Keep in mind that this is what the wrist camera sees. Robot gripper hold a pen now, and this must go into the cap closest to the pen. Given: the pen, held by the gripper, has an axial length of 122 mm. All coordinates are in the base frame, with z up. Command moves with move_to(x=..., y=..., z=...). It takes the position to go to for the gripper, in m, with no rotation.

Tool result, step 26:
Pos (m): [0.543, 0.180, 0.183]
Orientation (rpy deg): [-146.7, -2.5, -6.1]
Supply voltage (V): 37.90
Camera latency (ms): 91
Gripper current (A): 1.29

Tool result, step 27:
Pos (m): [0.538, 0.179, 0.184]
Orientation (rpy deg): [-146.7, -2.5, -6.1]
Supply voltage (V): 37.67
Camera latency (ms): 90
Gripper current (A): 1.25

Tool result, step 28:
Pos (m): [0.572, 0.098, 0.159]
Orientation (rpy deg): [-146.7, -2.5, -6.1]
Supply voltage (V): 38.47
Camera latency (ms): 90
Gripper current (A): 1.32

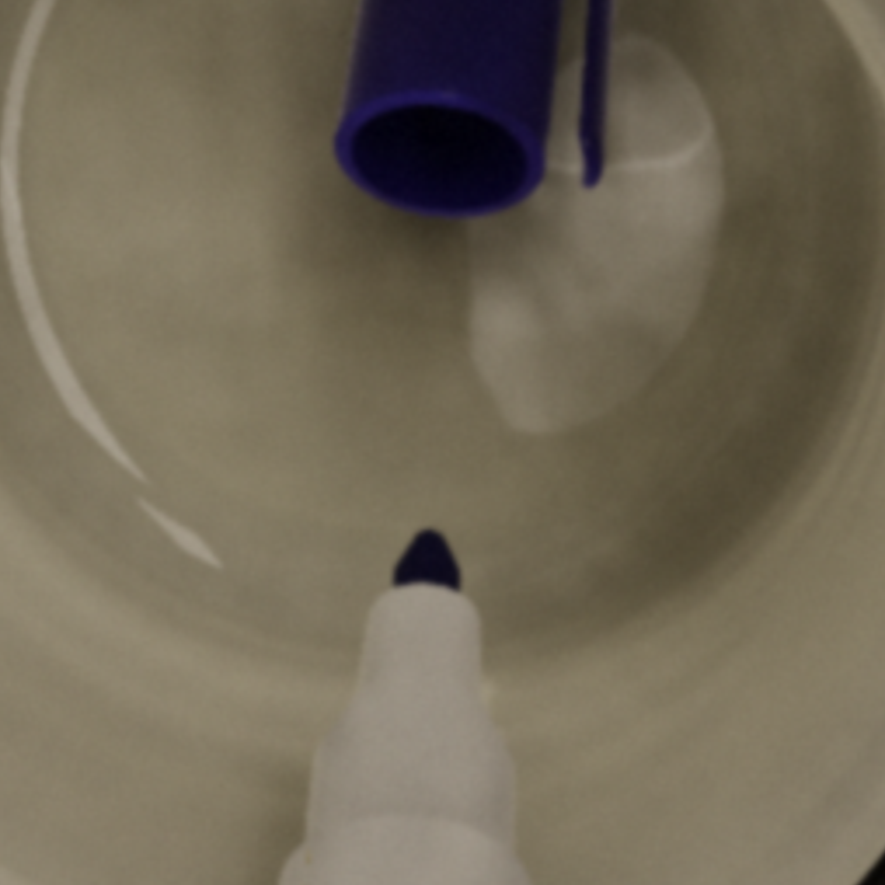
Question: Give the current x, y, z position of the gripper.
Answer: [0.572, 0.098, 0.159]
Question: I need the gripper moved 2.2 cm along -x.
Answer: move_to(x=0.550, y=0.098, z=0.159)
